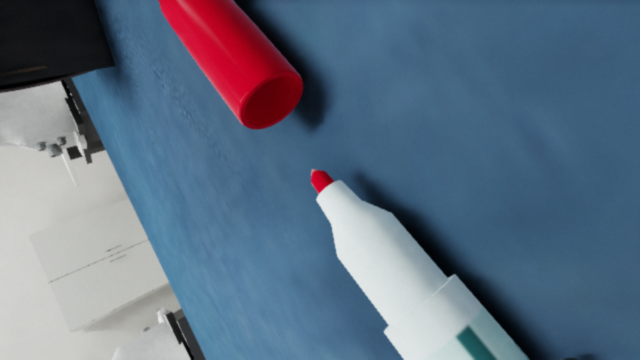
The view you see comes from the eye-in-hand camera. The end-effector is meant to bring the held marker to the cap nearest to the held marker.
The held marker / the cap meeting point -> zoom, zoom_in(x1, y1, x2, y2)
zoom_in(160, 30, 460, 330)
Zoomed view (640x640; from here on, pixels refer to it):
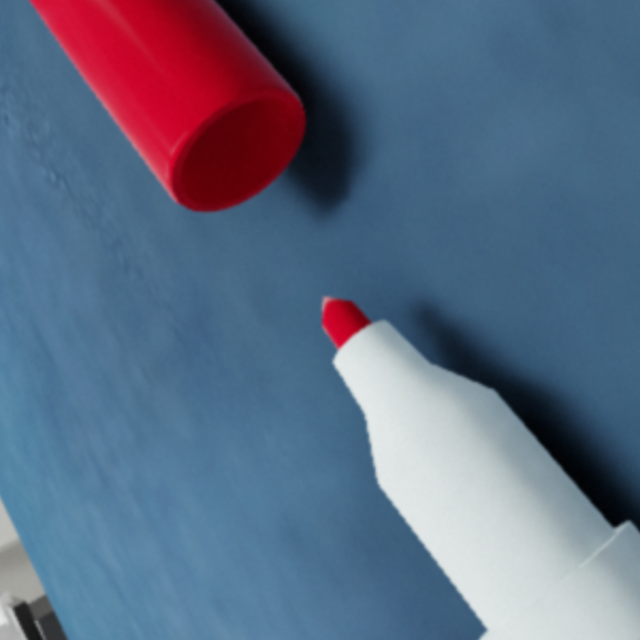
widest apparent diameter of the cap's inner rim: 136 px
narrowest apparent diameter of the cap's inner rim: 79 px
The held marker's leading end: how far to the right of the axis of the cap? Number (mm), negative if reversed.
-2
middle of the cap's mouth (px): x=241, y=154
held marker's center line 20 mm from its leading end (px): x=447, y=450
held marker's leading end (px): x=323, y=296
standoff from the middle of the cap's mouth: 17 mm
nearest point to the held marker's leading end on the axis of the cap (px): x=332, y=268
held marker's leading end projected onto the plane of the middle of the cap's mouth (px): x=236, y=186
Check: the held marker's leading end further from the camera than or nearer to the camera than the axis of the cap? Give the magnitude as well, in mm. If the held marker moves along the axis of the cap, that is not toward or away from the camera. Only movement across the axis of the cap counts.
4 mm further
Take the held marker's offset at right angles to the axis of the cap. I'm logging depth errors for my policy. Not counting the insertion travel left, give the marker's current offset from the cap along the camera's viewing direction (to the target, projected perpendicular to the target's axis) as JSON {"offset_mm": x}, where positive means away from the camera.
{"offset_mm": 4}
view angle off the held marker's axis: 67 degrees
